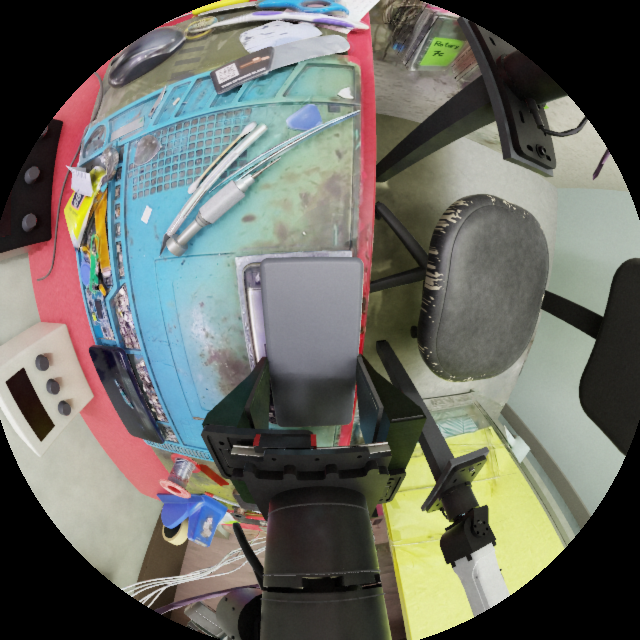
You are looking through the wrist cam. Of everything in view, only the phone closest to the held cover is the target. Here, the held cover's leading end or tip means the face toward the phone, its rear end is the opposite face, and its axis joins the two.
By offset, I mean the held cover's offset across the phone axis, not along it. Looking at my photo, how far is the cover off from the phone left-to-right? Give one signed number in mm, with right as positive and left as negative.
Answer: +16.0 mm

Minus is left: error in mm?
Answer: 16.0 mm

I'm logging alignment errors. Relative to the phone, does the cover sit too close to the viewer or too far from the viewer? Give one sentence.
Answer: It sits too far from the viewer.
